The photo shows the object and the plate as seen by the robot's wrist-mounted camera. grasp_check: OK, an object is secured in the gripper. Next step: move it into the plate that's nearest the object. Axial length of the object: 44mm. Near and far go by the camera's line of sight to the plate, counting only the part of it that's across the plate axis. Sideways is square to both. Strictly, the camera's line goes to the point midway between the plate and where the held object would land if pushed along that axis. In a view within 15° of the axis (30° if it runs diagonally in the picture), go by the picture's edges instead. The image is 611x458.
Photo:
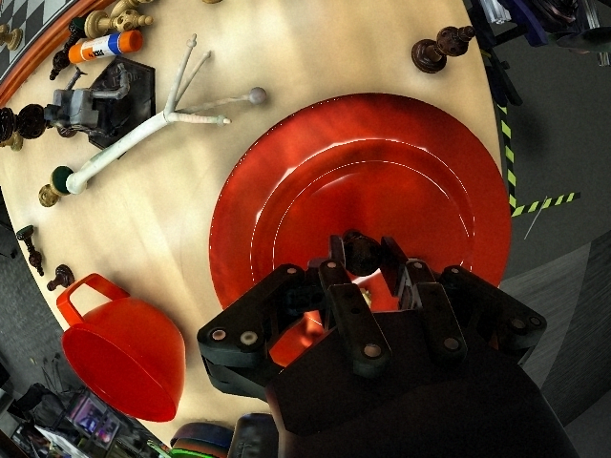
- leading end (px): [352, 239]
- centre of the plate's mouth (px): [377, 266]
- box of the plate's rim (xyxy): [230, 112, 497, 364]
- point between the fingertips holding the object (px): [360, 248]
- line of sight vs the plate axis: 31 degrees
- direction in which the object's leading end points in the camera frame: [-0.01, -0.28, 0.96]
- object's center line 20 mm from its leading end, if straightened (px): [357, 250]

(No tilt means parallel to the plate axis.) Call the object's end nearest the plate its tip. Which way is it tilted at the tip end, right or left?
left

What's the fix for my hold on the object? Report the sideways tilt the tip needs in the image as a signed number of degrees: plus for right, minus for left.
3°

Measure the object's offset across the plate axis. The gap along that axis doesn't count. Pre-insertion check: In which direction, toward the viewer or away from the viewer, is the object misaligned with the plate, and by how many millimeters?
Toward the viewer, 29.4 mm

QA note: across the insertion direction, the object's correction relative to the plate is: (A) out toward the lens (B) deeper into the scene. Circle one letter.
B

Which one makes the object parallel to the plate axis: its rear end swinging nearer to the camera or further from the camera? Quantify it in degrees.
2 degrees further

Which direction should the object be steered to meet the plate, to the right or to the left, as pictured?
It should be steered to the right.

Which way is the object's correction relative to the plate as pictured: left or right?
Right
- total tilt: 4 degrees
